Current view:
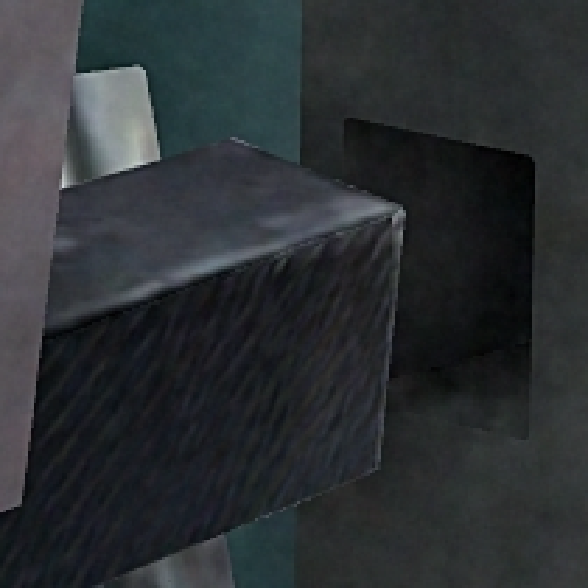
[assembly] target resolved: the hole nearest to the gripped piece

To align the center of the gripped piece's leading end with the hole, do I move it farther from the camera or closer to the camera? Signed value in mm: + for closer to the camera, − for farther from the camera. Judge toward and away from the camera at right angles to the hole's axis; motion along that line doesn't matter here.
-0.2
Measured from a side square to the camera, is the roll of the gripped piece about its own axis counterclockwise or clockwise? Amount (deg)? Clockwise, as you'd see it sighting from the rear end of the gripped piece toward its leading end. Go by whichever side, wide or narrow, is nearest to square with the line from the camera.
Clockwise, 34°
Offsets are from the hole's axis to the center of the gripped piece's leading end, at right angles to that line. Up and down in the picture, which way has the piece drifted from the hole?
Up
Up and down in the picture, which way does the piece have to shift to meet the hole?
Down
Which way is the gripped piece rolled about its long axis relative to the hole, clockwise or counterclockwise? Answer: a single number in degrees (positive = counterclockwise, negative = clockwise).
-10
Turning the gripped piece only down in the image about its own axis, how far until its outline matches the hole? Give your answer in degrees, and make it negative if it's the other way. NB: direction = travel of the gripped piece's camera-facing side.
-10
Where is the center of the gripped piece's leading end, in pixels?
[309, 302]
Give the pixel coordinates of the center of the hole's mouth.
[435, 277]
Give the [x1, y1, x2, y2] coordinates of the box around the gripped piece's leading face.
[212, 132, 409, 472]
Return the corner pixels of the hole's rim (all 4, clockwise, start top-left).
[343, 116], [535, 156], [529, 441], [339, 394]
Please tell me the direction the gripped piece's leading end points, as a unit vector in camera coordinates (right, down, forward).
[0.61, -0.23, 0.76]
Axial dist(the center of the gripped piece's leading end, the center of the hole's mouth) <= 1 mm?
No
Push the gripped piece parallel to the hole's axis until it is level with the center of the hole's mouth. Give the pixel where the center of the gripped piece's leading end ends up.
[436, 270]
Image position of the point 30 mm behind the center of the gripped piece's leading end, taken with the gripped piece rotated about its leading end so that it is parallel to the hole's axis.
[80, 360]
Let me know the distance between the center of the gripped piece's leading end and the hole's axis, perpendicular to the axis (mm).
0.7 mm
